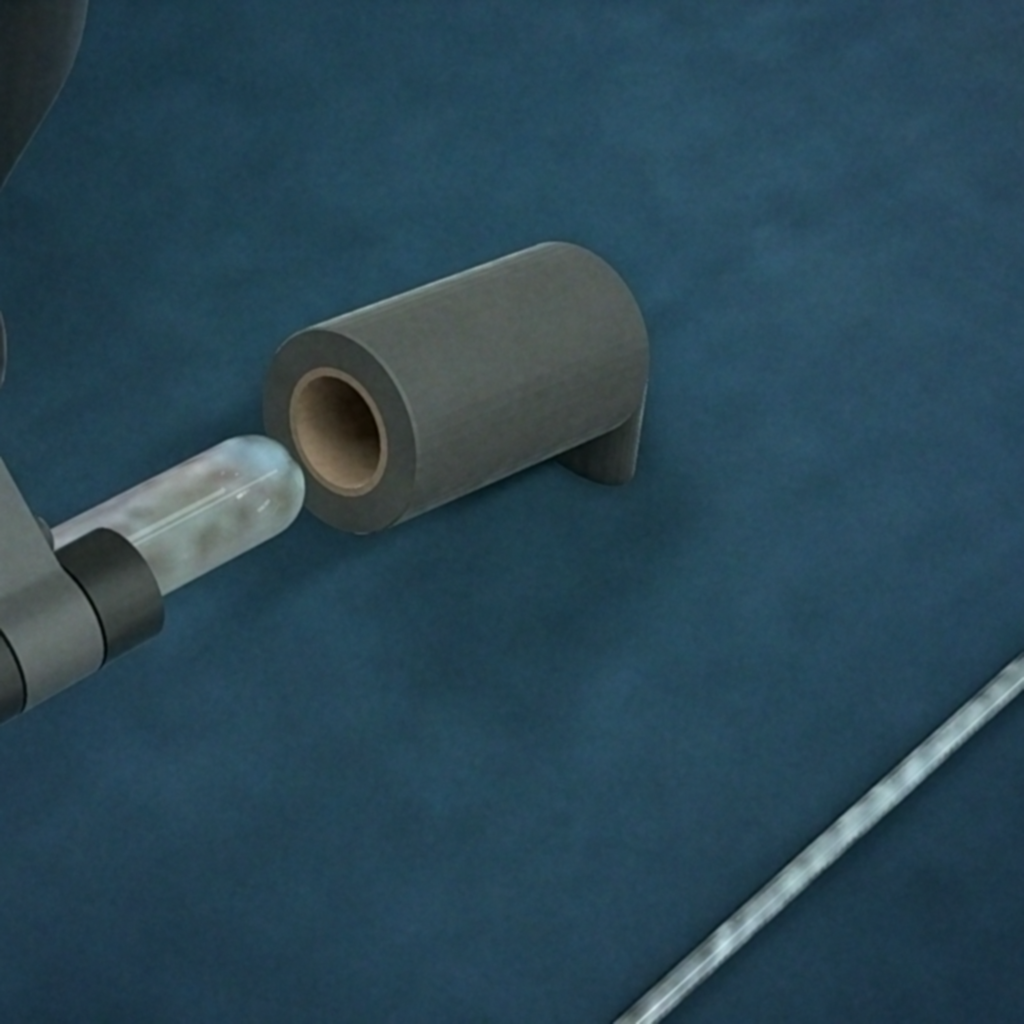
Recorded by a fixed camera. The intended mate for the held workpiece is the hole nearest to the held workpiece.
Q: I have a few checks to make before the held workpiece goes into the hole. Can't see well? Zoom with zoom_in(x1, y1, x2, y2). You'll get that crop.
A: zoom_in(50, 200, 440, 590)
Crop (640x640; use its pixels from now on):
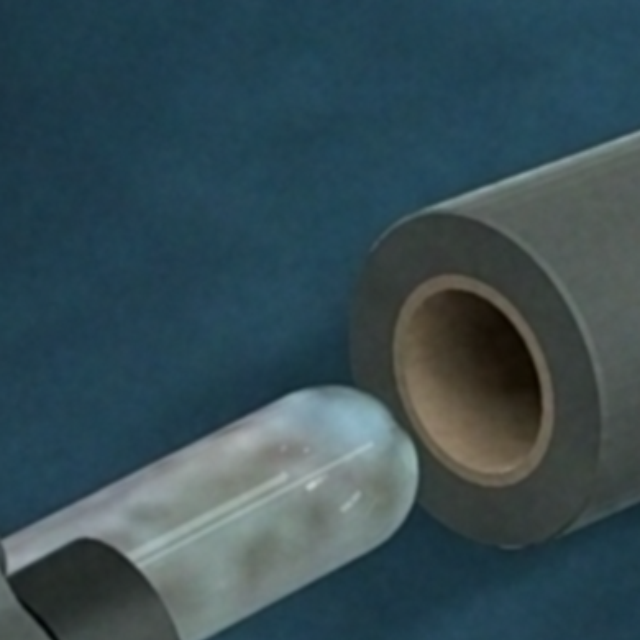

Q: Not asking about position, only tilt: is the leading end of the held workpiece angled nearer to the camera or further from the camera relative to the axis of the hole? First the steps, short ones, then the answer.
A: If it were straight, the held workpiece would be seen about 49° from end-on
It's seen about 56° from end-on
Its back end leans 56 - 49 = 7° further from the camera, so its leading end points nearer to the camera
Answer: Nearer

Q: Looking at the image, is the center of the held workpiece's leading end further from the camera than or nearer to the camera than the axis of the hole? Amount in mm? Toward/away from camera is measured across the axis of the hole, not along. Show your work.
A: Leading end at x=394, y=438, hole at x=472, y=381
Gap along the axis ≈ 12.3 mm
Pushed straight in, it lands at x=490, y=400
Its miss has a component of 9.7 px nearer to the camera
Scale that way ≈ 7.5 px/mm
Offset = 9.7 / 7.5 = 1.3 mm
Answer: Nearer, 1.3 mm

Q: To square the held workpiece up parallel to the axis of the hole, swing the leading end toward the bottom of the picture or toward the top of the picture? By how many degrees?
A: Down, 5°

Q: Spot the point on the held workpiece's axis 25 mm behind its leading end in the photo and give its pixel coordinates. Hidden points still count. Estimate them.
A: x=177, y=552

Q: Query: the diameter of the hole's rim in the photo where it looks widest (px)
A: 193 px

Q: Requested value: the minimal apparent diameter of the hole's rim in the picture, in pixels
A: 129 px

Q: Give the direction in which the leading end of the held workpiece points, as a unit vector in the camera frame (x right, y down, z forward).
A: [0.69, -0.39, 0.60]

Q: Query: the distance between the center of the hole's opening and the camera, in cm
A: 44.8 cm
